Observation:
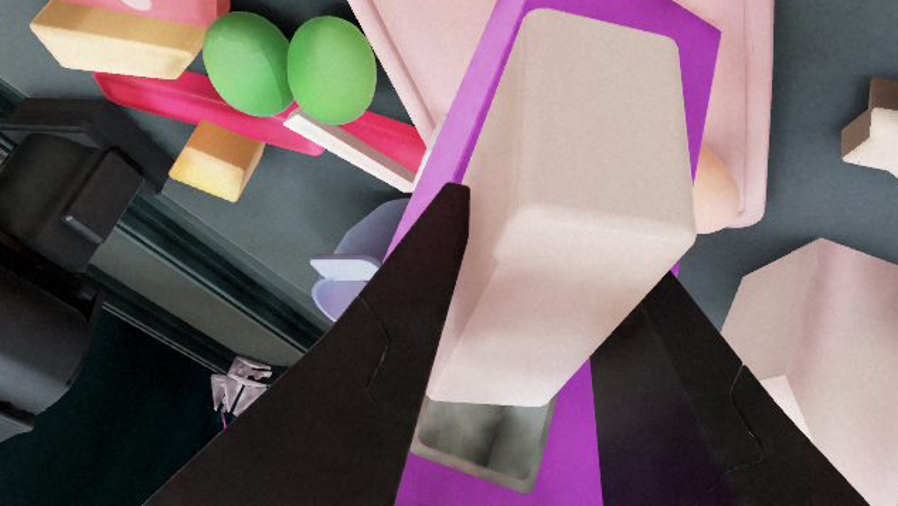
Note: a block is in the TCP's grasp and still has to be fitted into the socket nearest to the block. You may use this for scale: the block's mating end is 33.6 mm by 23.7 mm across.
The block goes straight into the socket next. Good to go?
Not yet. Tilt the block's rear end 11.7° toward the bottom of the picture and 6.2° further from the camera, pivoting on its leading end. Twist it 13.5° clockwise, as seen from its rear end. Move the block 0.0112 m toward the bottom of the picture and 0.0060 m further from the camera. Then push it straight in.
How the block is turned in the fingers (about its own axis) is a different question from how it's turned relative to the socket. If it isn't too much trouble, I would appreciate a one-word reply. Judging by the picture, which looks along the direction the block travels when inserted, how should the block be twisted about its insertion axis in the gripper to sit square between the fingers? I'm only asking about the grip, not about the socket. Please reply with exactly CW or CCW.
CW
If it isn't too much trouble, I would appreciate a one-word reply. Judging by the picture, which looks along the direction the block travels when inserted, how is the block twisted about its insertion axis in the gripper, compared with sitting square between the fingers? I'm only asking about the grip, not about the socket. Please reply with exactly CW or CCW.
CCW
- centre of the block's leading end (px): [490, 319]
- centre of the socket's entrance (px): [498, 378]
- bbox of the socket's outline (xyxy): [415, 278, 569, 486]
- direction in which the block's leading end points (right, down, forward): [-0.31, 0.58, 0.75]
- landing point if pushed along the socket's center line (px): [455, 339]
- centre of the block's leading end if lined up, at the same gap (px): [538, 361]
